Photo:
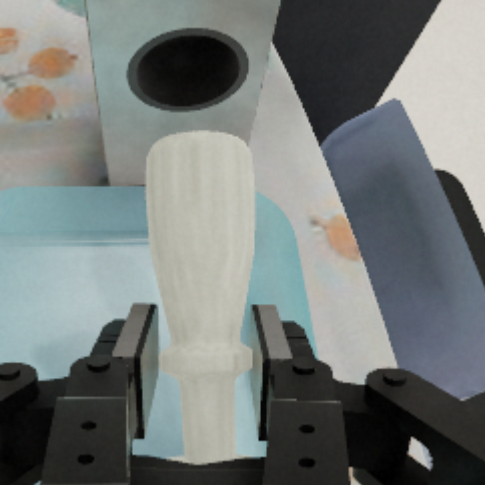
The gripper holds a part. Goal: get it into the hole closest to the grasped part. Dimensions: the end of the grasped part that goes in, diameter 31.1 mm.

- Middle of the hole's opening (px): (188, 73)
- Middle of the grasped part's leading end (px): (198, 145)
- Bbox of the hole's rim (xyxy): [136, 35, 239, 106]
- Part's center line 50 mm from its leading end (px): (204, 320)
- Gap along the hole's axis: 28.5 mm
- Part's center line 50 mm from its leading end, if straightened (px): (223, 309)
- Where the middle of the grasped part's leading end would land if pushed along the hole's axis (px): (188, 73)
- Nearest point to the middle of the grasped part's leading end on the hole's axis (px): (198, 144)

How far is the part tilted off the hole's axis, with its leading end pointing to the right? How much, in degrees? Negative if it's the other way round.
6.2

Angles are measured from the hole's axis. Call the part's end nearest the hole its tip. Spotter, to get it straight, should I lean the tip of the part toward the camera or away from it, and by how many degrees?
Away from the camera, 17.2°

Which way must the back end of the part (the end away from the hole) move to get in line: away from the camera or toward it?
Toward it
